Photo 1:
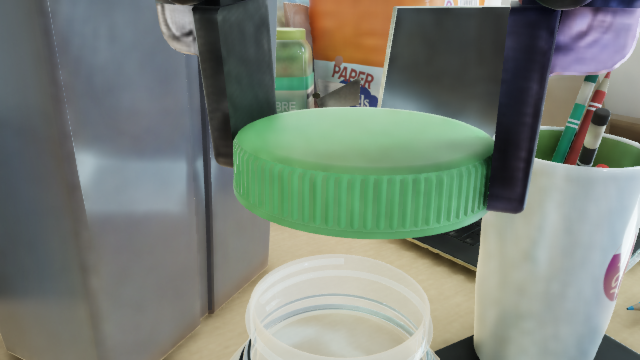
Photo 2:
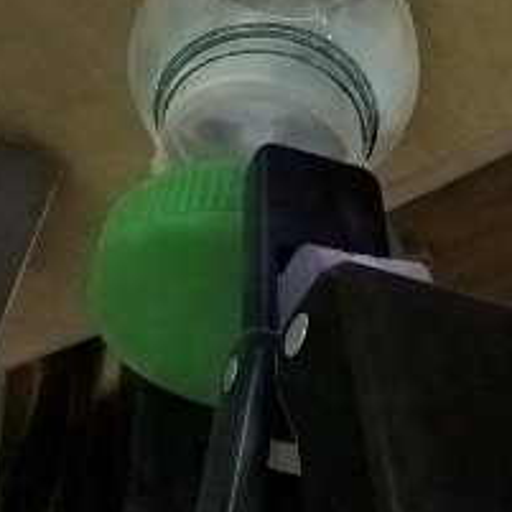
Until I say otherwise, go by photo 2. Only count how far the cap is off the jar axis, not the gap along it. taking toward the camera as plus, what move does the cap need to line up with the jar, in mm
-5 mm

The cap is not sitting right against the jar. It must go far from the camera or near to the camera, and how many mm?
Far from the camera, by 5 mm.

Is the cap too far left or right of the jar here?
right
